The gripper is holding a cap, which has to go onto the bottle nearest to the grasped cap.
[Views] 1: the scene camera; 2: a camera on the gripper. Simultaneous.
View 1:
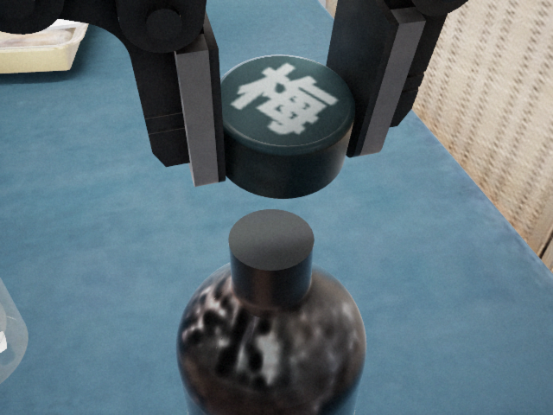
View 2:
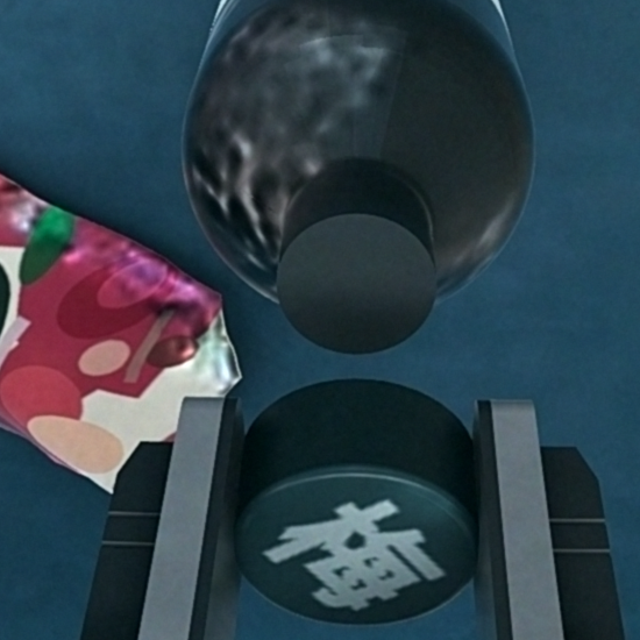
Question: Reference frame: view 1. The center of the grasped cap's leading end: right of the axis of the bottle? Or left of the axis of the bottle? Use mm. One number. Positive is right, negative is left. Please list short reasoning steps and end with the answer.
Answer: Leading end at (280, 147), bottle at (271, 237)
Gap along the axis ≈ 35.0 mm
Pushed straight on, it lands at (279, 252)
Its miss has a component of 7.6 px right
Scale that way ≈ 3.62 px/mm
Offset = 7.6 / 3.62 = 2.1 mm
Answer: 2.1
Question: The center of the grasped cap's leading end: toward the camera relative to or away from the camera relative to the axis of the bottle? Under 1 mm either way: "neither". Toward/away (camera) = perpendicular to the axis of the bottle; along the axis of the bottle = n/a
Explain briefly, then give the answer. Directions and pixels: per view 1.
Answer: View 1: leading end at (280, 147), bottle at (271, 237)
View 2: leading end at (358, 460), bottle at (356, 286)
Let g be the gap along the axis, d the offset away from view 1's camera, and s the offset to the right in view 1
s ≈ 2.1 mm
In view 1 it looks 20.5 mm out along the axis: 0.7 g + 0.71 d - 0.01 s = 20.5
In view 2 it looks 22.2 mm out along the axis: 0.48 g - 0.85 d + 0.22 s = 22.2
Solving: g = 35.1 mm, d = -5.7 mm
Answer: Toward
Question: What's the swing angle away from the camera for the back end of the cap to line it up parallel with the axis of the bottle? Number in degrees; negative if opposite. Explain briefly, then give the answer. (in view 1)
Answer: Leading end at (280, 147)
10 mm back along its center line: (282, 115)
If it were straight, that would be at (280, 109)
The difference has a component of 5.0 px toward the camera
At about 2.52 px/mm, that's 5.0 / 2.52 = 2.0 mm
Its back end leans asin(2.0 / 10) = 12° that way, so its leading end points away from the camera
Answer: 12
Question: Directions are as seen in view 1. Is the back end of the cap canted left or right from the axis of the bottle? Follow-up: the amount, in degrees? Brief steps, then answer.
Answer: Leading end at (280, 147)
10 mm back along its center line: (282, 115)
If it were straight, that would be at (280, 109)
The difference has a component of 2.1 px right
At about 4.68 px/mm, that's 2.1 / 4.68 = 0.4 mm
Its back end leans asin(0.4 / 10) = 2° that way, so its leading end points left
Answer: Right, 2°
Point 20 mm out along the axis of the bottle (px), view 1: (271, 182)
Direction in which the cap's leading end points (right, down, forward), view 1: [-0.05, 0.59, 0.80]
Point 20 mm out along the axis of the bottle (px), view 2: (355, 357)
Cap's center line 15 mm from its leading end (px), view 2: (356, 556)
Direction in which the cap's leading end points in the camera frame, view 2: [0.04, -0.63, 0.78]
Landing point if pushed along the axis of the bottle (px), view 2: (359, 320)
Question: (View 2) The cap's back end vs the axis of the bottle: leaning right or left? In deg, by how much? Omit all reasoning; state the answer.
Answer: 0°
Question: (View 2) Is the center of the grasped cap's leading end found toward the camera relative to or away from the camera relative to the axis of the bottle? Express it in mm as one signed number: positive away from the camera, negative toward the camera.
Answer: 6.0
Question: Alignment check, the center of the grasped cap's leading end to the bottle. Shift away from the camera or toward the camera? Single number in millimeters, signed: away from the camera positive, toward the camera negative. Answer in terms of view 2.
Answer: -6.0
